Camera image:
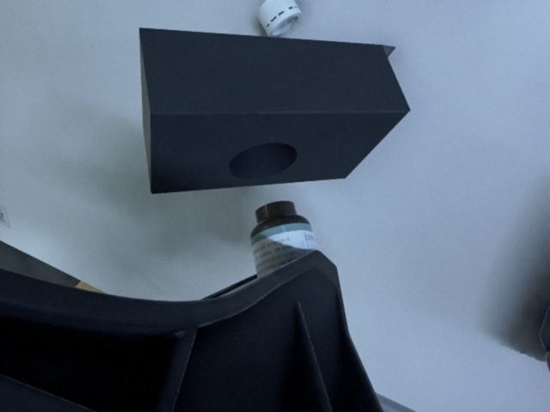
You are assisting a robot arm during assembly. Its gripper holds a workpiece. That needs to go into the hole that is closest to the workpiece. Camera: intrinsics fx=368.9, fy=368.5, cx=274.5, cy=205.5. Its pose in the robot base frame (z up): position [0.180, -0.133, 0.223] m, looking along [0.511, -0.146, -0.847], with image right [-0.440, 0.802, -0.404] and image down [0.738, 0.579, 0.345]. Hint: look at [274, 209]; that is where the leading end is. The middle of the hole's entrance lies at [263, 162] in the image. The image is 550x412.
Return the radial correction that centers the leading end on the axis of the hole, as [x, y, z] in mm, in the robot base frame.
[1.2, 0.3, -1.4]

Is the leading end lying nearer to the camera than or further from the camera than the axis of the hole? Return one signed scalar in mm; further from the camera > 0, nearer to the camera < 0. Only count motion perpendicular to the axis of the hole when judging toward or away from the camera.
-1.9

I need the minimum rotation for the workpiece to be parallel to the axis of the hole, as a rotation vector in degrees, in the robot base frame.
[-1, 0, 0]

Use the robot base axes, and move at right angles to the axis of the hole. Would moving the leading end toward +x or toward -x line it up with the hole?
+x

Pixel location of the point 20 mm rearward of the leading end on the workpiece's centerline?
[286, 258]

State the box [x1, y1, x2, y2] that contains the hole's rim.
[228, 143, 297, 179]

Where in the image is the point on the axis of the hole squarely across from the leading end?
[275, 211]

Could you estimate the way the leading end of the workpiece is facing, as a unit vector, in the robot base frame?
[-0.39, -0.76, -0.53]

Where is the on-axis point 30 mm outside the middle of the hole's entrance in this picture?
[280, 229]

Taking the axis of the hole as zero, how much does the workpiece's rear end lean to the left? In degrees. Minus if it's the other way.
0

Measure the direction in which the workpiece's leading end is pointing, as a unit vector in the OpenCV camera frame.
[-0.22, -0.91, 0.36]

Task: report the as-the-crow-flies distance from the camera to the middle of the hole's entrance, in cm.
15.5 cm

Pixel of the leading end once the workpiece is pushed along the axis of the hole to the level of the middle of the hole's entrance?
[262, 160]

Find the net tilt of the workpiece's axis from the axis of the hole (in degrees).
1°
